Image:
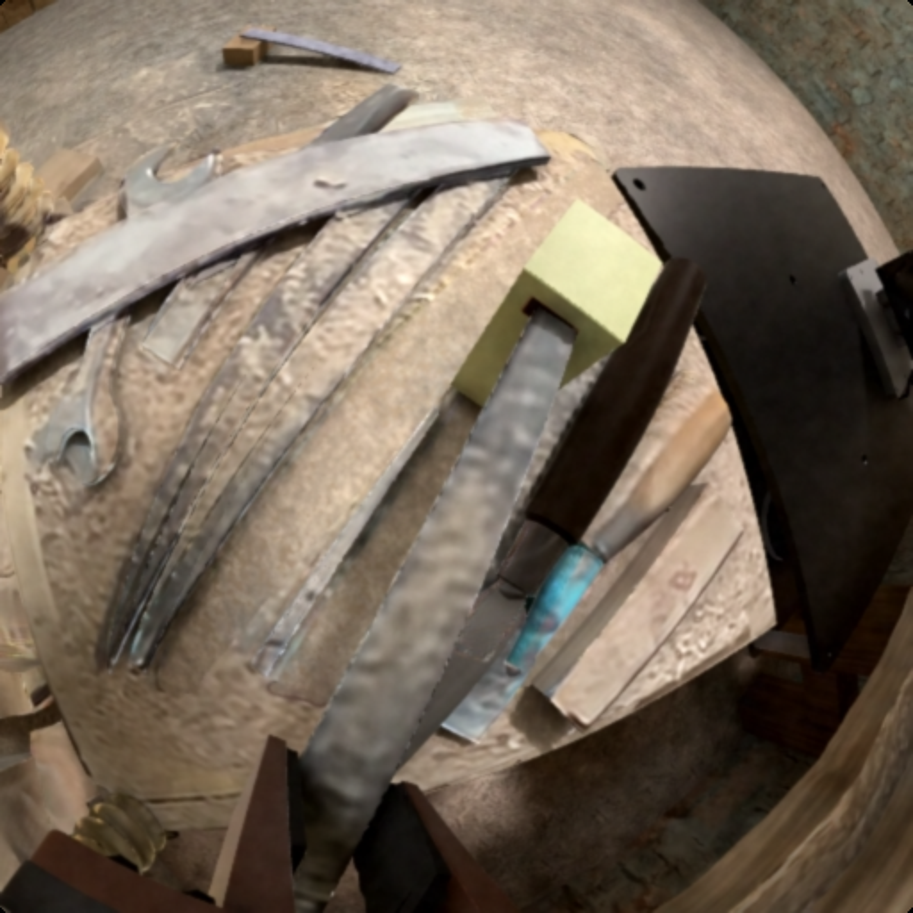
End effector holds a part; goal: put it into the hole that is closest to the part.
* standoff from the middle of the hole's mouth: 0.6 mm
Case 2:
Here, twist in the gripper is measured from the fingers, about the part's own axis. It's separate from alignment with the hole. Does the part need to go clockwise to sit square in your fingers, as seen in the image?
Yes
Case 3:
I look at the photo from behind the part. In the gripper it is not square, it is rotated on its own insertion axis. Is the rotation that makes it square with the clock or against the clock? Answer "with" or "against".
with
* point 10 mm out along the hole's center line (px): (533, 344)
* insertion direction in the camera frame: [0.53, -0.81, 0.26]
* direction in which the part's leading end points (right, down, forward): [0.41, -0.86, 0.31]
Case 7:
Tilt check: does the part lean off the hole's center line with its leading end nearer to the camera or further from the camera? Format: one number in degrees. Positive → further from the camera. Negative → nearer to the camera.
3
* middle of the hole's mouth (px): (549, 320)
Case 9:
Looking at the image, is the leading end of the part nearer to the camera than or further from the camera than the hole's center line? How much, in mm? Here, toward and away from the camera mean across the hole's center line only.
nearer, 0.3 mm
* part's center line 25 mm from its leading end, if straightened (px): (511, 389)
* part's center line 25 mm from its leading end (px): (523, 393)
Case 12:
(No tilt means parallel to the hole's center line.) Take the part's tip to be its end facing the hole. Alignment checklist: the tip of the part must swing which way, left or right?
right
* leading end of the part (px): (553, 324)
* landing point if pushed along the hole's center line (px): (554, 322)
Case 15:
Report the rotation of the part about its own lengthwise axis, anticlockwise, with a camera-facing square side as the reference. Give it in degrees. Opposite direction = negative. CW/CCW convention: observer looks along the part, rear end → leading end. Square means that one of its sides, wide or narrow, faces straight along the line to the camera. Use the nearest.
-8
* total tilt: 8 deg
